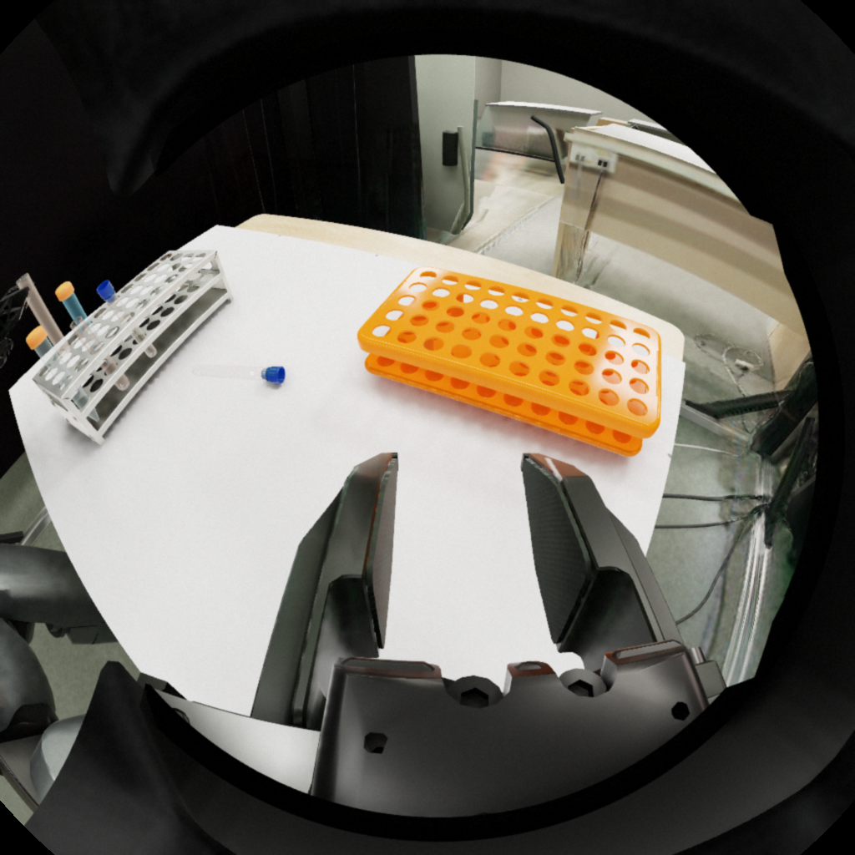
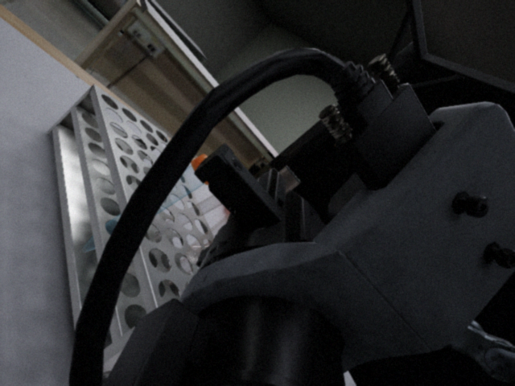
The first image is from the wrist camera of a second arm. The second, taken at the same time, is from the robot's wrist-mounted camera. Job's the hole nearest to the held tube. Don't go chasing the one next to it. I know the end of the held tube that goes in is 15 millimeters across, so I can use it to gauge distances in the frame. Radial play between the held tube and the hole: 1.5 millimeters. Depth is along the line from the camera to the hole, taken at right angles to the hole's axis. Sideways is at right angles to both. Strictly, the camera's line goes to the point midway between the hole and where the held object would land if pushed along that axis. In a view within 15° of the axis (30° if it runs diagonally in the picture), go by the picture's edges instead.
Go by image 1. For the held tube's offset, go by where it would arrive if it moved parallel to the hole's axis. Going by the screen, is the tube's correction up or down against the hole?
The correction is down on the screen.
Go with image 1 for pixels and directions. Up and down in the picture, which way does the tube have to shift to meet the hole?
Down
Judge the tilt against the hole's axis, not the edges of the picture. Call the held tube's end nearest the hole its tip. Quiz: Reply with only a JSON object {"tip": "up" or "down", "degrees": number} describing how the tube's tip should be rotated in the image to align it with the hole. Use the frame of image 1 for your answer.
{"tip": "up", "degrees": 2}
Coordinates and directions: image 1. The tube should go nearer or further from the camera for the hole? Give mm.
Further, 3.9 mm.
